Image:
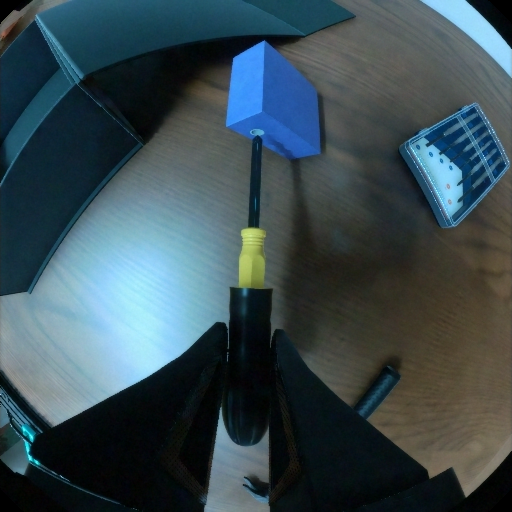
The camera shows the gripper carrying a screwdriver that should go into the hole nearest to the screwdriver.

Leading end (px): [257, 135]
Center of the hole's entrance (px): [257, 132]
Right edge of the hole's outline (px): [262, 132]
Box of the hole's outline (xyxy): [251, 129, 262, 135]
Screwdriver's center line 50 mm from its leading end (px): [253, 237]
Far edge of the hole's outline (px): [257, 135]
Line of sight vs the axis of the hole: 62°
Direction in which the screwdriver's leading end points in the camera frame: [0.04, -0.99, 0.10]
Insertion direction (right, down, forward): [0.04, -1.00, -0.03]
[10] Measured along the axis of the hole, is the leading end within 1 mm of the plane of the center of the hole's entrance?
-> No
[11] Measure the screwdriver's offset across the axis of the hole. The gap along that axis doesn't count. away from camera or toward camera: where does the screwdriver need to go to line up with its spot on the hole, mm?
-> away from camera, 6 mm
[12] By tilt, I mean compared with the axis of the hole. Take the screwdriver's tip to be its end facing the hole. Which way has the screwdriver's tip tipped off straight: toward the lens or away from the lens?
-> Away from the lens, by 8°.
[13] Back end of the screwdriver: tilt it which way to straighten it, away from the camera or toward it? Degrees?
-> Away from the camera, 8°
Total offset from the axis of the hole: 6 mm
